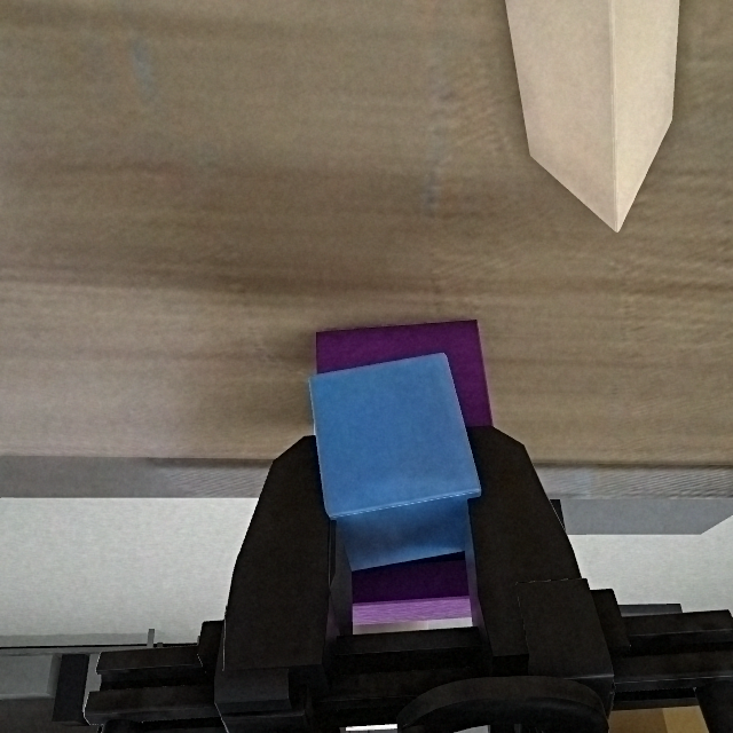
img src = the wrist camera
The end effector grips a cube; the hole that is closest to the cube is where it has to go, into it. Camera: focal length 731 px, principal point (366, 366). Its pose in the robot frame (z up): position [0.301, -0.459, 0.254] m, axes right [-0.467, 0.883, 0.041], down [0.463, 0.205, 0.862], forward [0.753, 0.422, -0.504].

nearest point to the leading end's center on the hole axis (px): (409, 477)
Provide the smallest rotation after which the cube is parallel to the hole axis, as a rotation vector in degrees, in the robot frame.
[-2, 4, -1]
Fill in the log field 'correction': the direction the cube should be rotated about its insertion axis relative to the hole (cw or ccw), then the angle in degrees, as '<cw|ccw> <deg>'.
cw 6
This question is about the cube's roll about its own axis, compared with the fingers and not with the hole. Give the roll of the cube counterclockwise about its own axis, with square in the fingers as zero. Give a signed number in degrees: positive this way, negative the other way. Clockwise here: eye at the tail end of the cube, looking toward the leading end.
6
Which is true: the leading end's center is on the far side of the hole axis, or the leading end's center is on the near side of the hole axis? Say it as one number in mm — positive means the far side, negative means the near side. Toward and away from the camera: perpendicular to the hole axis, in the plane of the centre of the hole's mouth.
-4
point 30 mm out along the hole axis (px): (408, 442)
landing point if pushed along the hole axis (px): (399, 512)
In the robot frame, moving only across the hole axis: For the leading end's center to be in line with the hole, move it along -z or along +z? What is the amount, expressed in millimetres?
-z, 4 mm
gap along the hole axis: 12 mm
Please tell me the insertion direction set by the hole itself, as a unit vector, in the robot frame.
[0.85, 0.52, 0.00]
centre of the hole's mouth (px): (410, 496)
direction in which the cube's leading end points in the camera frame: [0.09, 0.56, 0.82]
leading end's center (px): (398, 494)
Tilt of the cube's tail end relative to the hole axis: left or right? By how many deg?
left, 1 degree
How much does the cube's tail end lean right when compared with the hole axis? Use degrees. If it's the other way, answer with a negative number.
-1
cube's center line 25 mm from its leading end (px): (390, 437)
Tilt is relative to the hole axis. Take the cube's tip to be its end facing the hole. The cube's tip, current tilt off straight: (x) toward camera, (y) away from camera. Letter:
x
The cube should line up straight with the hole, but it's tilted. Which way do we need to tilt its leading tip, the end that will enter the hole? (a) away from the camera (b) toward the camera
a
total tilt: 4 degrees
